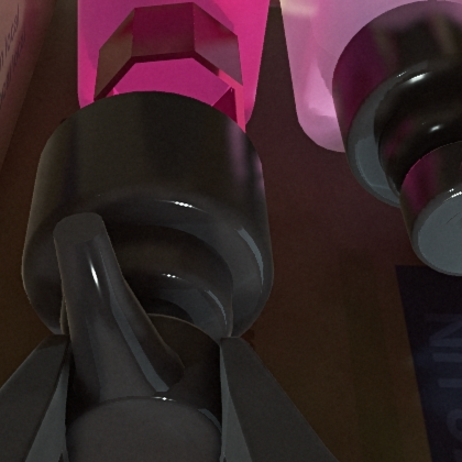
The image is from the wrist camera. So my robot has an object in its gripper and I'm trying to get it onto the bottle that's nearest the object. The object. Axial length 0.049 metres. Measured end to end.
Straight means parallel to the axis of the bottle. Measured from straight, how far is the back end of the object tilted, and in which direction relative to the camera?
1.6°, away from the camera
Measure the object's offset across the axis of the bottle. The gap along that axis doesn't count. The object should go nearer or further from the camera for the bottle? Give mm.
Further, 8 mm.
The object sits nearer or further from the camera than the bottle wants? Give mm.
Nearer, 8 mm.
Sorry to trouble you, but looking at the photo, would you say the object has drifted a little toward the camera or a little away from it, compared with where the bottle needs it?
toward
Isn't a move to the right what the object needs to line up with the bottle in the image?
Yes
